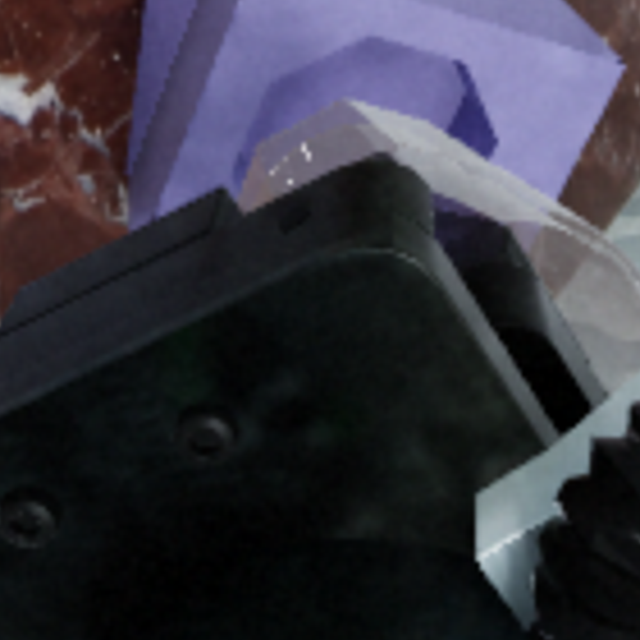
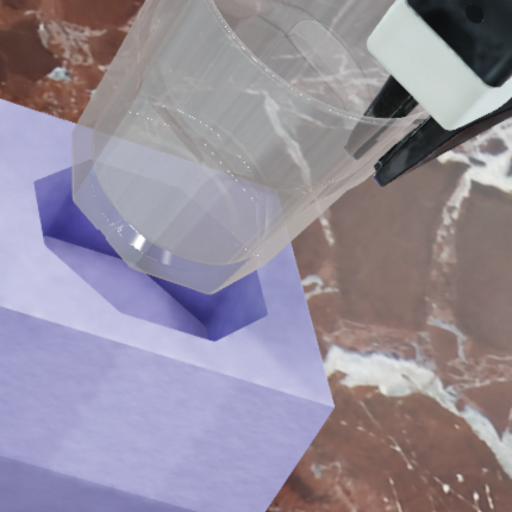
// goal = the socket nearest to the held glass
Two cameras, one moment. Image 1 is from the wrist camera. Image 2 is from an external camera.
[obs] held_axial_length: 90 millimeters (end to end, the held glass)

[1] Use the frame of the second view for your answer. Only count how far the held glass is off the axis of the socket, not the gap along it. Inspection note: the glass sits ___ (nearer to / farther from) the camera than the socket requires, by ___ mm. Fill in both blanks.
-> Farther from, 13 mm

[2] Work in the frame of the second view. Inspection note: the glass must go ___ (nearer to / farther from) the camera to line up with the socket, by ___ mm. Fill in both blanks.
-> Nearer to, 13 mm

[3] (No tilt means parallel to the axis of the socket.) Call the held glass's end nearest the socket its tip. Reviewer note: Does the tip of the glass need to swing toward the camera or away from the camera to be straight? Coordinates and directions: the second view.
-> The tip needs to swing 11° toward the camera.

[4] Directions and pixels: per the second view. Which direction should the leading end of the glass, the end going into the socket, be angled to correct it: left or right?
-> right
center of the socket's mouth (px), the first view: (368, 159)
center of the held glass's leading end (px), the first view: (345, 214)
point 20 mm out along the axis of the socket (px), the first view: (385, 203)
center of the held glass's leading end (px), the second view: (165, 202)
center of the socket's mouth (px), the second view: (151, 248)
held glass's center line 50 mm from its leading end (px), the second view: (253, 92)
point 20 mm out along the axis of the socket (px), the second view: (183, 195)
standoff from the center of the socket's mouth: 8 mm
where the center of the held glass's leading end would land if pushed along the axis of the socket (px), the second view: (153, 222)
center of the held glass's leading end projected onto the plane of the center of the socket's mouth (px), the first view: (340, 197)

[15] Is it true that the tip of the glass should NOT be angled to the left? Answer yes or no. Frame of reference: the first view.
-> yes
